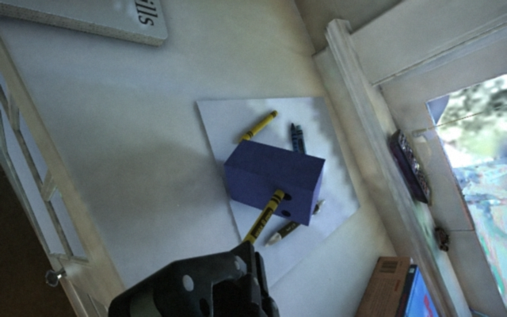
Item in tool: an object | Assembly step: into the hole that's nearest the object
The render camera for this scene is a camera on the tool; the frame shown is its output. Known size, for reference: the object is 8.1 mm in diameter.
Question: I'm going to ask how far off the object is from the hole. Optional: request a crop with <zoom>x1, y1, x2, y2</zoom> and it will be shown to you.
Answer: <zoom>220, 150, 320, 250</zoom>
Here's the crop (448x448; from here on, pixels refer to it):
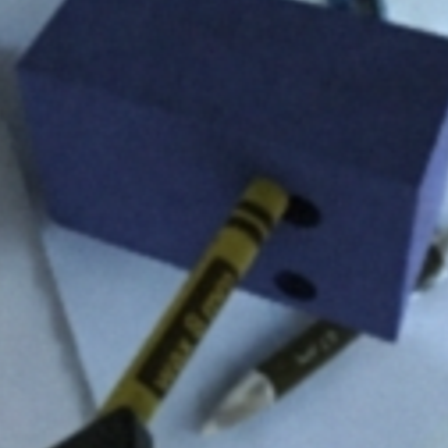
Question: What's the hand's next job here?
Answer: Tilt the object's tail end 6° right and 5° toward the camera, pivoting on its leading end. Shift the object 6.3 mm right and 3.0 mm away from the camera. Then push it straight in.
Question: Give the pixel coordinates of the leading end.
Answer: [270, 191]
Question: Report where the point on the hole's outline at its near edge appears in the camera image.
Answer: [304, 197]
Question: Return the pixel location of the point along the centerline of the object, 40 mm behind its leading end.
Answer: [163, 355]
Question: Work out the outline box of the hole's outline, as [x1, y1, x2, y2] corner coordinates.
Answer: [274, 193, 321, 227]
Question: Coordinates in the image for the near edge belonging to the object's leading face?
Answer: [274, 181]
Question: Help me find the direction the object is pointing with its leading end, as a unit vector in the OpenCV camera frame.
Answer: [0.53, -0.65, 0.54]
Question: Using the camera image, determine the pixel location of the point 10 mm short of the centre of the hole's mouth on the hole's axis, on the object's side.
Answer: [279, 249]
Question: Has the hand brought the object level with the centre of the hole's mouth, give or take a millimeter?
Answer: Yes
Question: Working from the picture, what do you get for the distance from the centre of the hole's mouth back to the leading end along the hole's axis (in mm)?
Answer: 0.7 mm
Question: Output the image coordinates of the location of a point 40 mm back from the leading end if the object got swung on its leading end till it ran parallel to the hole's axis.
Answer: [189, 361]
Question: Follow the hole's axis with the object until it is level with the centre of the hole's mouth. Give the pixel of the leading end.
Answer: [272, 189]
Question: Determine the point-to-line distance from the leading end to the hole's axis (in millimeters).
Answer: 7.0 mm
